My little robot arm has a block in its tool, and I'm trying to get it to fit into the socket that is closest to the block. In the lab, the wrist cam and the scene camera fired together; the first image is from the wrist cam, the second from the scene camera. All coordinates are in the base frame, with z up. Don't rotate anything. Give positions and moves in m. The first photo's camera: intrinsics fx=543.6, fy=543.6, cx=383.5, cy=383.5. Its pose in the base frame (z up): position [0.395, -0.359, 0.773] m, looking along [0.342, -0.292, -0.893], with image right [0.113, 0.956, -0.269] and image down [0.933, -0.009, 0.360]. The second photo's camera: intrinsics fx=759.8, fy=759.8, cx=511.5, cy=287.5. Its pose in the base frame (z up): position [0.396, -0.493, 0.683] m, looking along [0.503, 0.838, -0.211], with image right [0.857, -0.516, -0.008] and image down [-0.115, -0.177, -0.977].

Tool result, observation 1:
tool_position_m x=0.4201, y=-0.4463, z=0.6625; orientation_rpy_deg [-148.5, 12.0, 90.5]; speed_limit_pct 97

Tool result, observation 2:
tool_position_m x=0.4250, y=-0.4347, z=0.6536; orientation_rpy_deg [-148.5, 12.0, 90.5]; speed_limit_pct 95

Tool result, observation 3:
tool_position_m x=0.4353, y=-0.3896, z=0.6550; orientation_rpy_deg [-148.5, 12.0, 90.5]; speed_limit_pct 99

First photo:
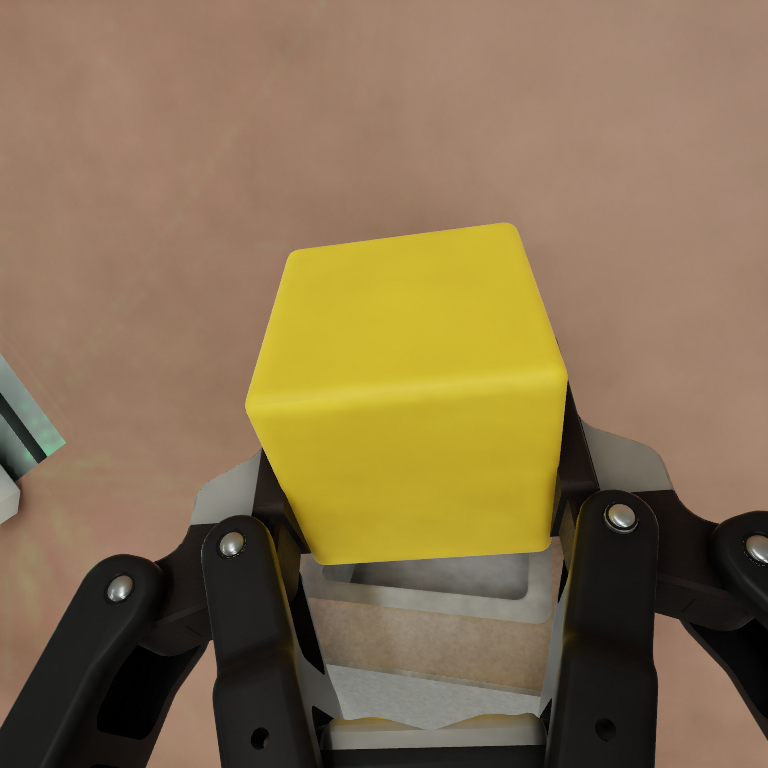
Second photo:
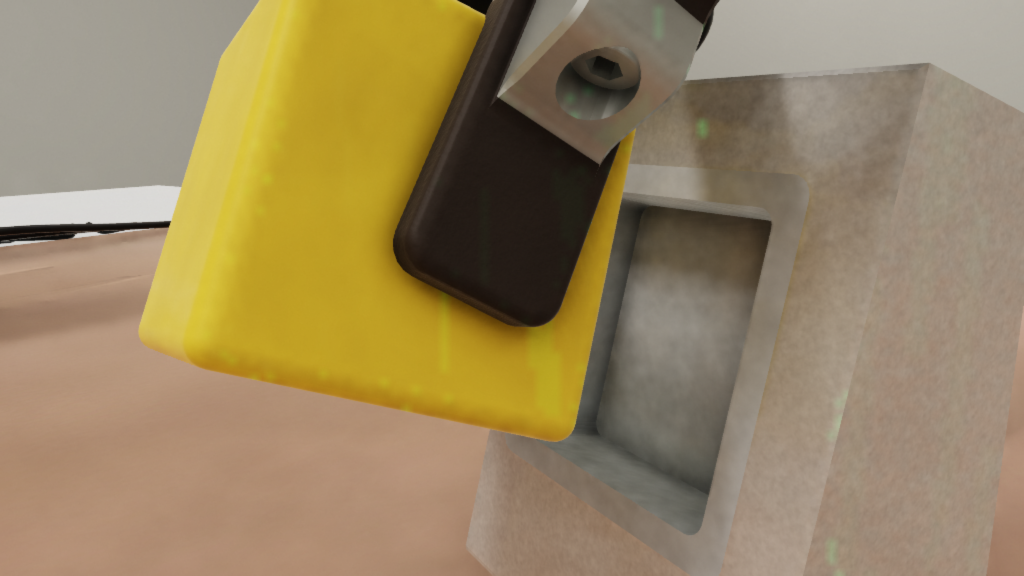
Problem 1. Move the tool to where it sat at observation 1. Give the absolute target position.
x=0.4201, y=-0.4463, z=0.6625
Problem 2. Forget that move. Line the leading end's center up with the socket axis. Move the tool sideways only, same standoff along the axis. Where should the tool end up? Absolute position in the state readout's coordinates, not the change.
x=0.4332, y=-0.3919, z=0.6467
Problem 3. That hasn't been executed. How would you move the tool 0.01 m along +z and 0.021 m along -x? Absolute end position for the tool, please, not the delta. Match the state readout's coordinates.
x=0.4143, y=-0.3896, z=0.6650
